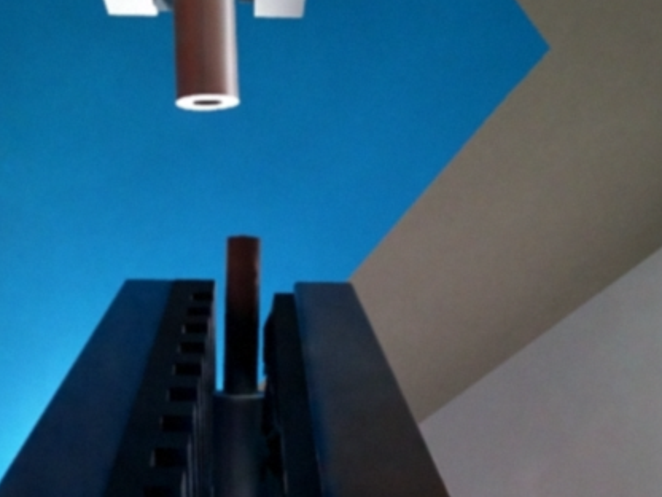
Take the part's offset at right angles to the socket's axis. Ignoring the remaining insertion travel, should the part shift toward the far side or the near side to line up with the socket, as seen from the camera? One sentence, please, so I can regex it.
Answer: It should shift toward the far side.
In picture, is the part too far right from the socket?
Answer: Yes
